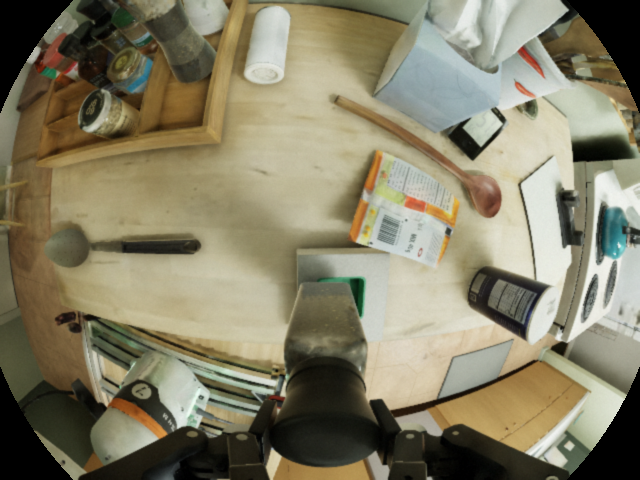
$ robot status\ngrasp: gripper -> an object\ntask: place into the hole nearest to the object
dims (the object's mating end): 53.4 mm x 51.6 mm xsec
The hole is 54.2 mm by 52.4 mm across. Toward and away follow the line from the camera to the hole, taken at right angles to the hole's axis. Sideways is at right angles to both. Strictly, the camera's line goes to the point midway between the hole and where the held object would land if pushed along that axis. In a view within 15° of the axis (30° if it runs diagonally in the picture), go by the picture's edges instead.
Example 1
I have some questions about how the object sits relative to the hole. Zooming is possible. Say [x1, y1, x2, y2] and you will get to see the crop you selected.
[190, 220, 450, 480]
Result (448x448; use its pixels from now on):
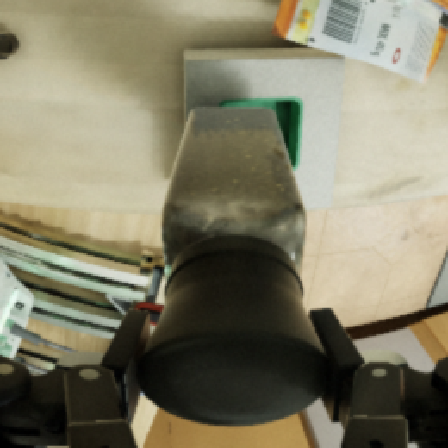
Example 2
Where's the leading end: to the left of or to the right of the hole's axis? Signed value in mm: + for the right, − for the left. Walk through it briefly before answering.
Leading end at [232, 144], hole at [260, 137]
Gap along the axis ≈ 16.8 mm
Pushed straight in, it lands at [228, 134]
Its miss has a component of 27.1 px to the left
Scale that way ≈ 1.48 px/mm
Offset = 27.1 / 1.48 = 18.3 mm
Answer: -18.3
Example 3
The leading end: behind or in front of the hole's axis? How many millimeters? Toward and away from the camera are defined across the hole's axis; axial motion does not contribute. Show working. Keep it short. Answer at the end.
Leading end at [232, 144], hole at [260, 137]
Gap along the axis ≈ 16.8 mm
Pushed straight in, it lands at [228, 134]
Its miss has a component of 16.0 px toward the viewer
Scale that way ≈ 1.34 px/mm
Offset = 16.0 / 1.34 = 11.9 mm
Answer: 11.9 mm in front
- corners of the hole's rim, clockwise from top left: [220, 102], [300, 99], [296, 169], [220, 174]
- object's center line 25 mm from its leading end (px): [232, 161]
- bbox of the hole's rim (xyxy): [220, 99, 300, 174]
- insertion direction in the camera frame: [-0.12, -0.13, 0.98]
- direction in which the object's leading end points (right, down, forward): [0.02, -0.15, 0.99]
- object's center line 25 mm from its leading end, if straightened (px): [238, 160]
